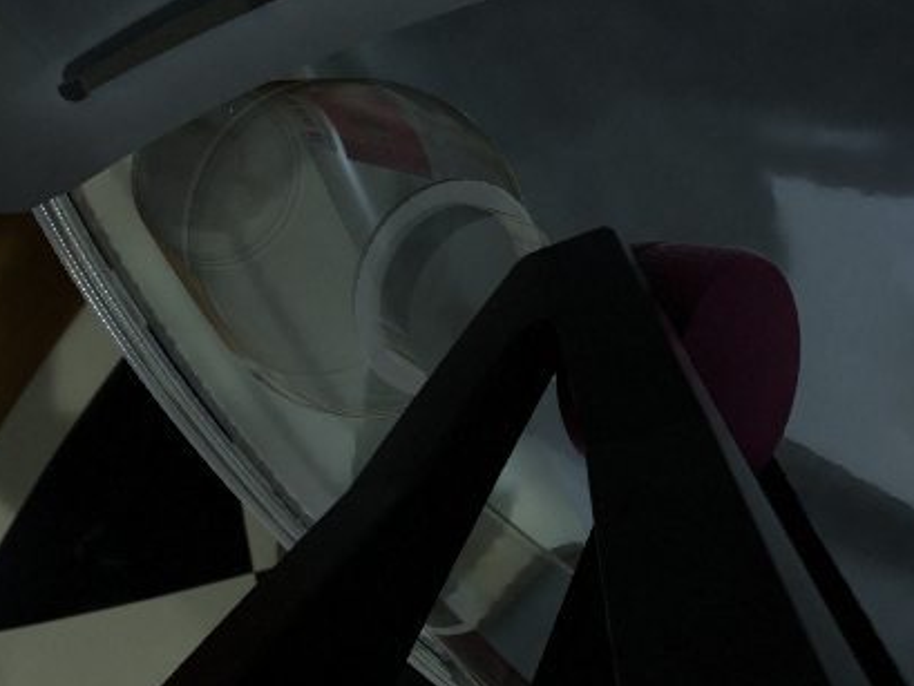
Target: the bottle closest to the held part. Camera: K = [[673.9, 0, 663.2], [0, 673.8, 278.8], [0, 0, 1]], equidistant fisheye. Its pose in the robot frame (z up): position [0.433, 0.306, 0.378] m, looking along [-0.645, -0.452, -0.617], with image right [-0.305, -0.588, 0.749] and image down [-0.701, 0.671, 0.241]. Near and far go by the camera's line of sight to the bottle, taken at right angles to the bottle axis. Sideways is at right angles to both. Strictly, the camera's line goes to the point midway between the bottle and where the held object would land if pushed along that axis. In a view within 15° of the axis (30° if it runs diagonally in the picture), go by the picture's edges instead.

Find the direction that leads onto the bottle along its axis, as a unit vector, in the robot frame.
[0.00, 0.00, -1.00]
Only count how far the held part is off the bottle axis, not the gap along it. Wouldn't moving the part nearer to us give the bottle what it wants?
Yes
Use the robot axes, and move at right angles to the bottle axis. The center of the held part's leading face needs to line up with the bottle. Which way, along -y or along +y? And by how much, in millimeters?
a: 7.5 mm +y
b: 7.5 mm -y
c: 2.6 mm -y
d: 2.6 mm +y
a
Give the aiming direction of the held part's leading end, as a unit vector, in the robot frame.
[-0.10, 0.13, -0.99]
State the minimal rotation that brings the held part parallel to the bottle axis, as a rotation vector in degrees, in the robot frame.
[-8, -5, 0]
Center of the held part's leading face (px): (640, 358)
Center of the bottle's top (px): (493, 310)
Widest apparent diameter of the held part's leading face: 237 px
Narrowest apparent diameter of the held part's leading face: 150 px
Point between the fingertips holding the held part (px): (644, 332)
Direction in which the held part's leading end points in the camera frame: [-0.79, -0.08, 0.61]
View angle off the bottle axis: 39°
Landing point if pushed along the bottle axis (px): (563, 325)
